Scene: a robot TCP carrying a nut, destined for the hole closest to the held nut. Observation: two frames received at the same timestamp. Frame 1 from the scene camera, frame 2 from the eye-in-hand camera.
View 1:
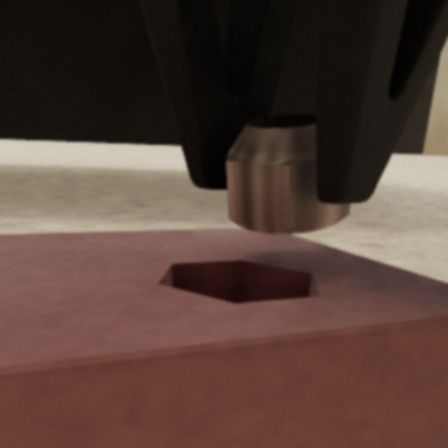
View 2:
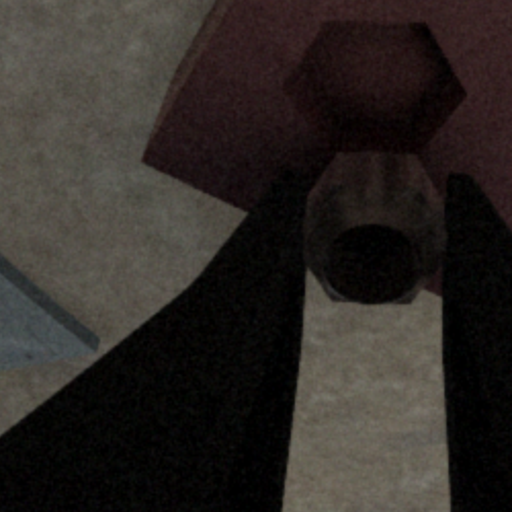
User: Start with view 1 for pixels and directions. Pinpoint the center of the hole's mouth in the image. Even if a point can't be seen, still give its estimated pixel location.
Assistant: (239, 278)
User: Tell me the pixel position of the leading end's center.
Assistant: (287, 215)
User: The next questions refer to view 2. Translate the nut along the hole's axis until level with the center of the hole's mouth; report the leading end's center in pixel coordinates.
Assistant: (374, 170)
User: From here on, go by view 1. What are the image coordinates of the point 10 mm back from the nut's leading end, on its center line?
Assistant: (287, 156)
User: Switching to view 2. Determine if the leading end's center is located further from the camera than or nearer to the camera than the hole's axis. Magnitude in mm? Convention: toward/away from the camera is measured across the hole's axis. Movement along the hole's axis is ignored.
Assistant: 14.9 mm further
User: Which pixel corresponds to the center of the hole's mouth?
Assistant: (374, 91)
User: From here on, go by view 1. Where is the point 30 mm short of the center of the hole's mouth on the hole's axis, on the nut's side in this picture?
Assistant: (254, 65)
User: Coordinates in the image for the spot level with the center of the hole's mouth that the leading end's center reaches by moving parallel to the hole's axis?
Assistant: (282, 263)
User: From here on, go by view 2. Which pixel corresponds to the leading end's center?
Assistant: (374, 206)
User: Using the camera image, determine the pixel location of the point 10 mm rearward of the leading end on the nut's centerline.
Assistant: (373, 243)
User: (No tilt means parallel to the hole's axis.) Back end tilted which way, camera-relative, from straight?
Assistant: Toward the camera.
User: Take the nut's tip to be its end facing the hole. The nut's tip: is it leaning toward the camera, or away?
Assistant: away
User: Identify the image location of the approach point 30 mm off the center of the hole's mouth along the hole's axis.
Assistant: (372, 238)
